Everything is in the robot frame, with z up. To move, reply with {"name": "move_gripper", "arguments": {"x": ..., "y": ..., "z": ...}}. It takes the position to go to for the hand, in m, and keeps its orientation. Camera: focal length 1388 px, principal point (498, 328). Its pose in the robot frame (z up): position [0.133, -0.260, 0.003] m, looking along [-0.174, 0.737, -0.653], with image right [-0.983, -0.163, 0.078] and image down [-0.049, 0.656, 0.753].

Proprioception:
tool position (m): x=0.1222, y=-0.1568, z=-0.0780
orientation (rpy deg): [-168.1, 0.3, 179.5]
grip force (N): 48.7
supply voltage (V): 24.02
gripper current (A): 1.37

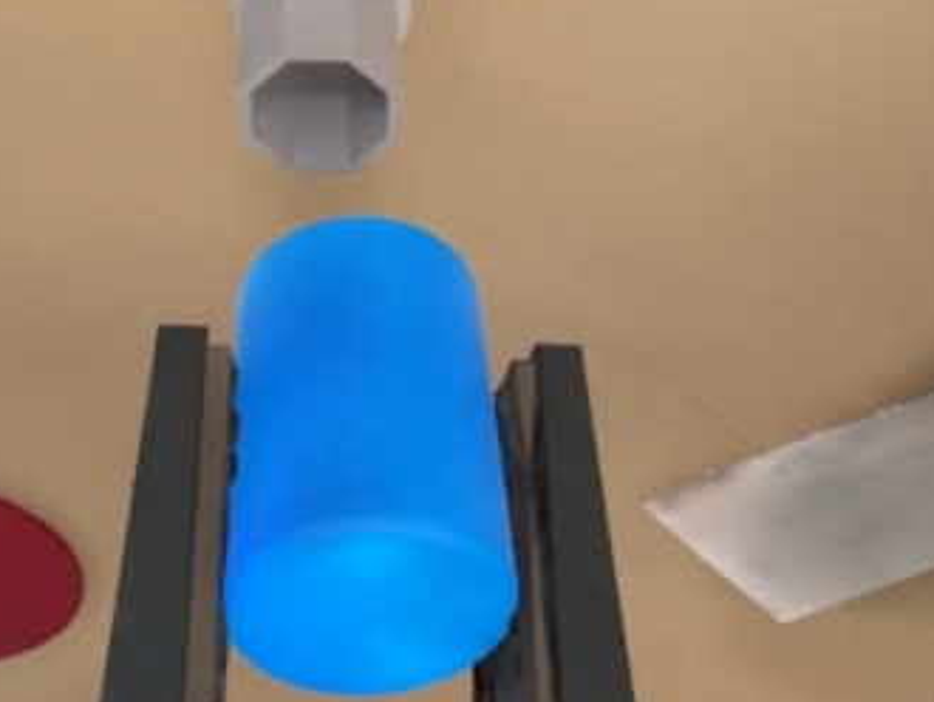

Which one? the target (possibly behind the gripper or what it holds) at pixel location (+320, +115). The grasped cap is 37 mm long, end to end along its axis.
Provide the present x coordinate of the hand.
0.1222 m

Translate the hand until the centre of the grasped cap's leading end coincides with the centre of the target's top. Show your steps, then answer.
Now at x=0.1222, y=-0.1568, z=-0.0780
Move by x=0.0043, y=-0.0030, z=-0.0256
x: 0.1222 + 0.0043 = 0.1265
y: -0.1568 - 0.0030 = -0.1598
z: -0.0780 - 0.0256 = -0.1036
=> {"name": "move_gripper", "arguments": {"x": 0.1265, "y": -0.1598, "z": -0.1036}}
